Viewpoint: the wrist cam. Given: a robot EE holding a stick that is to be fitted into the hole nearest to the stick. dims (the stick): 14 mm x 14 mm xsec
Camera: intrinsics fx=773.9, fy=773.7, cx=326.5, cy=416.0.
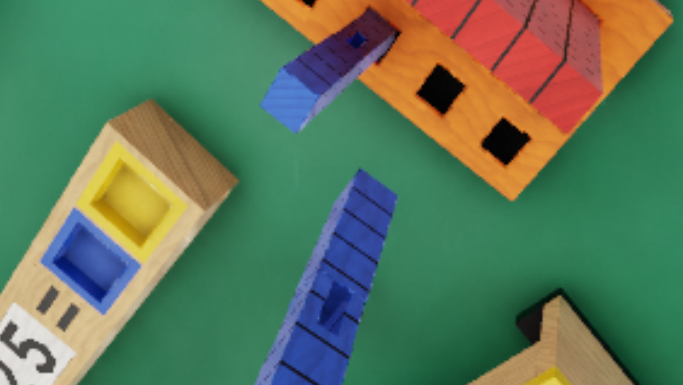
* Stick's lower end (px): x=366, y=199
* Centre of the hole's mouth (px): x=440, y=90
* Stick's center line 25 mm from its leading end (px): x=352, y=237
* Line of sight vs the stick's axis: 25 deg
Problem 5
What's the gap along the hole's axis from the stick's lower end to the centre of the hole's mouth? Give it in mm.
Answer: Unclear when looking along the axis: probably 100 to 138 mm. A side view would help.
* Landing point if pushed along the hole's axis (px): x=435, y=95
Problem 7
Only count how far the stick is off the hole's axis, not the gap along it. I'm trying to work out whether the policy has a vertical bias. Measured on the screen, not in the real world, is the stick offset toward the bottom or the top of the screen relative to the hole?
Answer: Bottom
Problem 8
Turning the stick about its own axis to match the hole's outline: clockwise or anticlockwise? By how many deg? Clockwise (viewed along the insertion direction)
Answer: 1 deg anticlockwise
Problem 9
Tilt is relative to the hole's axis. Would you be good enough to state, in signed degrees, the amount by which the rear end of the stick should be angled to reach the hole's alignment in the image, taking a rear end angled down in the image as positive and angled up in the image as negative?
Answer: -4°
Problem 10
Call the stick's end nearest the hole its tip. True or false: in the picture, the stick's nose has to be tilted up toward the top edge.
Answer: False
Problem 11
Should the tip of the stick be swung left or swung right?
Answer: It should be swung right.
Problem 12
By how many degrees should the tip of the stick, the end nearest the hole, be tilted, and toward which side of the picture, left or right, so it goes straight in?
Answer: 4° to the right
